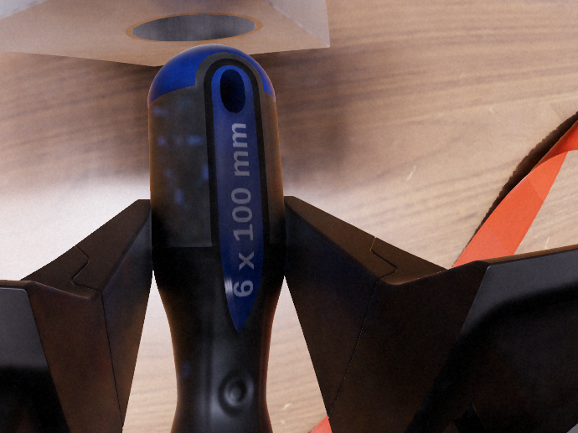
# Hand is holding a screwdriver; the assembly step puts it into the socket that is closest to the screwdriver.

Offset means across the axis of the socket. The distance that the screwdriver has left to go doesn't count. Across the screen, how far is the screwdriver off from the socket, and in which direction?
3.5 mm to the right

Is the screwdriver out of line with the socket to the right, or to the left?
right

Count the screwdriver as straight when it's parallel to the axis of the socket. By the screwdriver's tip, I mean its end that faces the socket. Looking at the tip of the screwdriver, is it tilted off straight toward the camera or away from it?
Away

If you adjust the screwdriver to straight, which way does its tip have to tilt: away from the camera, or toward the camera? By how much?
Toward the camera, 18 degrees

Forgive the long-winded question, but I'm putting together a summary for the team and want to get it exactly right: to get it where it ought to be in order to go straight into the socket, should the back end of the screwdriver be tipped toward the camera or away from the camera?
Away
